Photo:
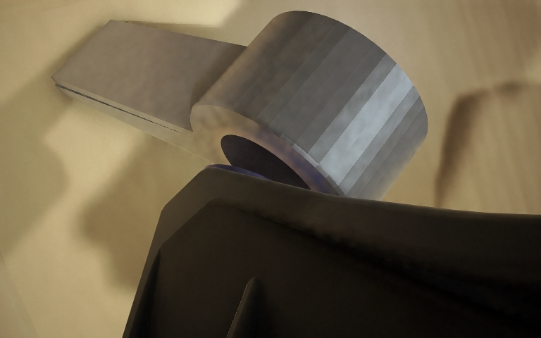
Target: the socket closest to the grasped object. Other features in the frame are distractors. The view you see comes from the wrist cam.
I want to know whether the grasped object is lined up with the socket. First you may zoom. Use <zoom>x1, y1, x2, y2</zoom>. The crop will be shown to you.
<zoom>190, 60, 430, 300</zoom>
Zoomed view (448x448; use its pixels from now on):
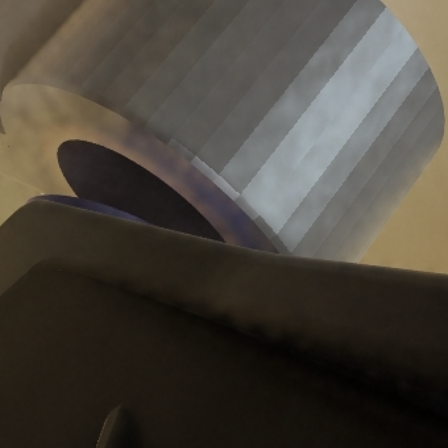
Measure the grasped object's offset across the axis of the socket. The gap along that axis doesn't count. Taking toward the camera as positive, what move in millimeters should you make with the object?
-2.7 mm
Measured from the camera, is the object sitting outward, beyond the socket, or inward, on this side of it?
Inward
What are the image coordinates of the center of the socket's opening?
(147, 220)
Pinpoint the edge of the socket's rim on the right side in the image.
(237, 292)
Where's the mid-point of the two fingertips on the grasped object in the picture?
(93, 286)
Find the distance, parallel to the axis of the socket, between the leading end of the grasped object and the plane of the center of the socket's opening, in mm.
4.4 mm
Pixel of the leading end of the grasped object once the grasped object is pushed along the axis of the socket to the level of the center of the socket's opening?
(150, 209)
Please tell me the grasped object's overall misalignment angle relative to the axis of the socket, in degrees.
15°
